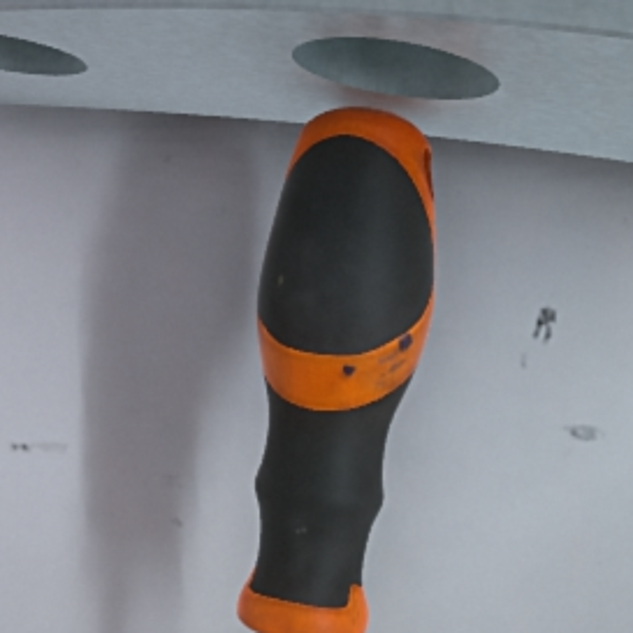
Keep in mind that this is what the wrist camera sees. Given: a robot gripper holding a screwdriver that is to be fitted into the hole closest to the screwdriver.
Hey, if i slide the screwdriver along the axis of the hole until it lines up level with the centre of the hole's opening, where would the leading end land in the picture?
(370, 103)
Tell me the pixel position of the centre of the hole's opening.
(395, 71)
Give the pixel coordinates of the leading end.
(369, 112)
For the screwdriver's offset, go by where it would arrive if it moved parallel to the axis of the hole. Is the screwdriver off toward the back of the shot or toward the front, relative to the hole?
Toward the back
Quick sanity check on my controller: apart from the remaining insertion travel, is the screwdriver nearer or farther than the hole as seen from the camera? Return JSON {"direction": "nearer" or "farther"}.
{"direction": "farther"}
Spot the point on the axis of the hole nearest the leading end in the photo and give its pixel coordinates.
(393, 82)
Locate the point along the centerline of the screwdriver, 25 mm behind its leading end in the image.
(348, 270)
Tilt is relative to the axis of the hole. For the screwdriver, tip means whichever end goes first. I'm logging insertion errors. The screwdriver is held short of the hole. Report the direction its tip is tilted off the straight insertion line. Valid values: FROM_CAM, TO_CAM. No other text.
FROM_CAM
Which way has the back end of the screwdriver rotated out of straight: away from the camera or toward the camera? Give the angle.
Toward the camera, 5°
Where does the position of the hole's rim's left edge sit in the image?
(289, 55)
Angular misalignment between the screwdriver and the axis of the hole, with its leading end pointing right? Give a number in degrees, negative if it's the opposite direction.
-1
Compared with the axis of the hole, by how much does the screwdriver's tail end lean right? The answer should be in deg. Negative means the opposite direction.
+1
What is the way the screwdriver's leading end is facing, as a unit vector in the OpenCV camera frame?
[0.14, -0.99, 0.05]
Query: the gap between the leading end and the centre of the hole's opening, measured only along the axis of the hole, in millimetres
2
